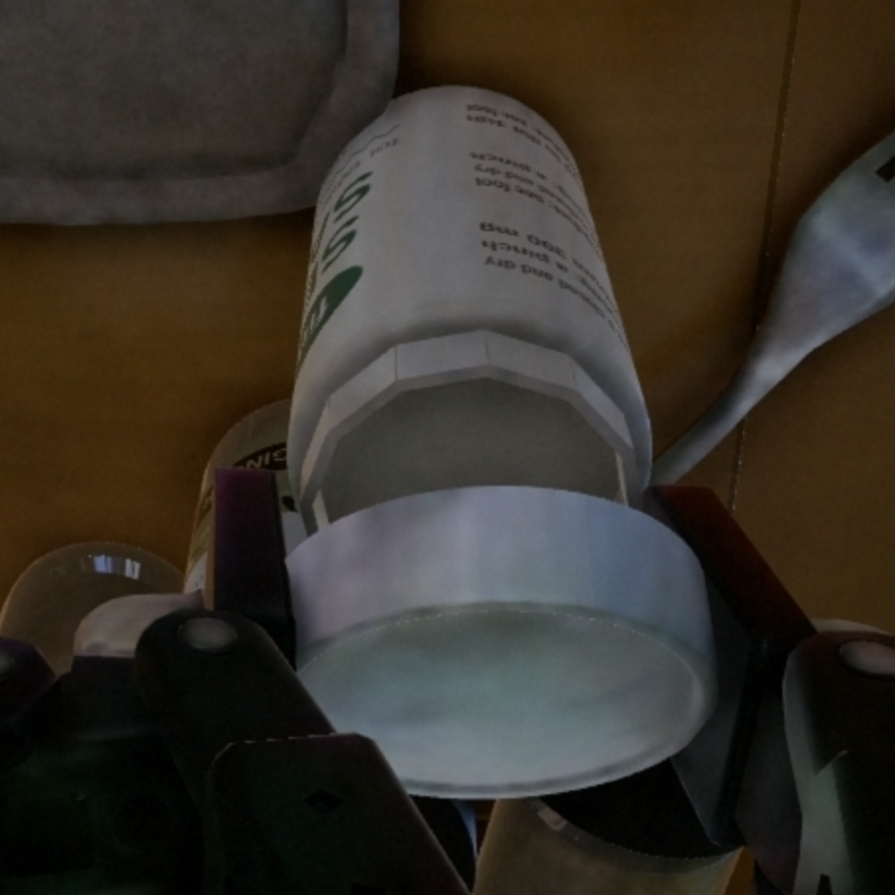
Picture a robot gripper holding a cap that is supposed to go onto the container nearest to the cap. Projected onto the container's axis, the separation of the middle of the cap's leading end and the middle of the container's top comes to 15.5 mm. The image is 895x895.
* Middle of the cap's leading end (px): (481, 602)
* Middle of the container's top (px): (471, 515)
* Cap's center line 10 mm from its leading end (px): (488, 695)
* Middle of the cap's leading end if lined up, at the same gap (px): (479, 600)
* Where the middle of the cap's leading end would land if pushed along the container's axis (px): (472, 517)

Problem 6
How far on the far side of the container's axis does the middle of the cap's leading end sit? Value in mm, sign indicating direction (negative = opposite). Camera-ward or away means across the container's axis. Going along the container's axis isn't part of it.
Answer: +0.2

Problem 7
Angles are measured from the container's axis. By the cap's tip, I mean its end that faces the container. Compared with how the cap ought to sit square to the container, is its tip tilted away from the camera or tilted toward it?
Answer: Toward it

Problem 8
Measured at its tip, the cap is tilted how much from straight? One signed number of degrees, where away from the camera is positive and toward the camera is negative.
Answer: -25°
